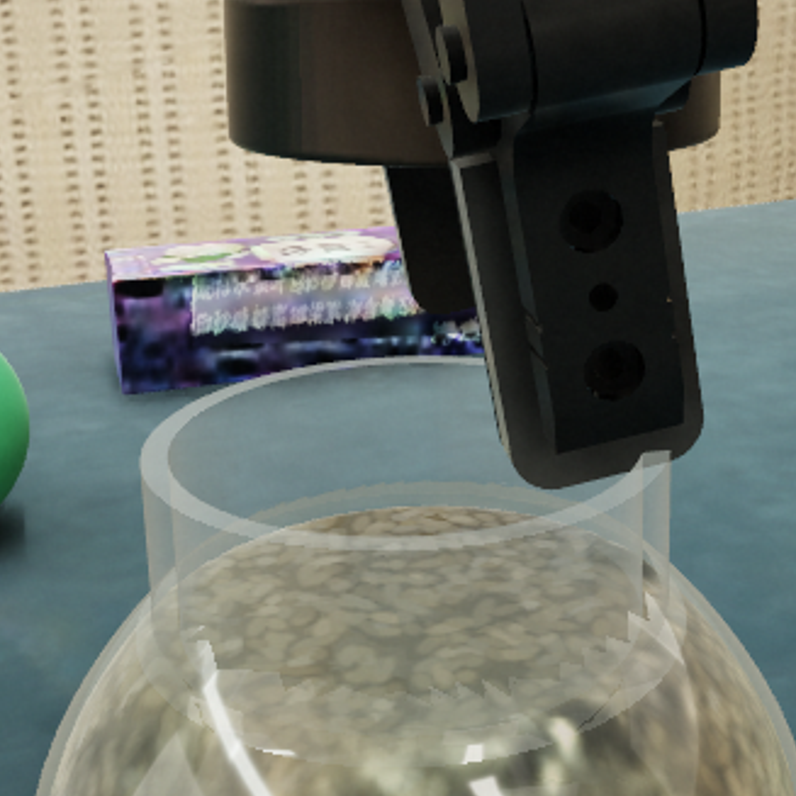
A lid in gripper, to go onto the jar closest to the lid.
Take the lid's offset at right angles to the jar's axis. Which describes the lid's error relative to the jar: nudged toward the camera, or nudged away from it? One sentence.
It's nudged away from the camera.

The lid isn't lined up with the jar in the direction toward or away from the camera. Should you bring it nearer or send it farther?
Nearer

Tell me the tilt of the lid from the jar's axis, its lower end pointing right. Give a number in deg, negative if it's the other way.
0

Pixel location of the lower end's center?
[472, 132]

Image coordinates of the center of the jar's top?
[406, 434]

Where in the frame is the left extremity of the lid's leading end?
[231, 136]

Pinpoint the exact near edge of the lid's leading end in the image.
[481, 168]

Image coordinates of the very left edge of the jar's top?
[144, 440]

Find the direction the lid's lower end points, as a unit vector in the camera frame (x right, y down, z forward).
[0.02, 0.98, 0.22]

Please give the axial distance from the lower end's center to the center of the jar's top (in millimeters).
30.7 mm

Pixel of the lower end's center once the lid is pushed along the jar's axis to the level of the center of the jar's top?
[476, 348]
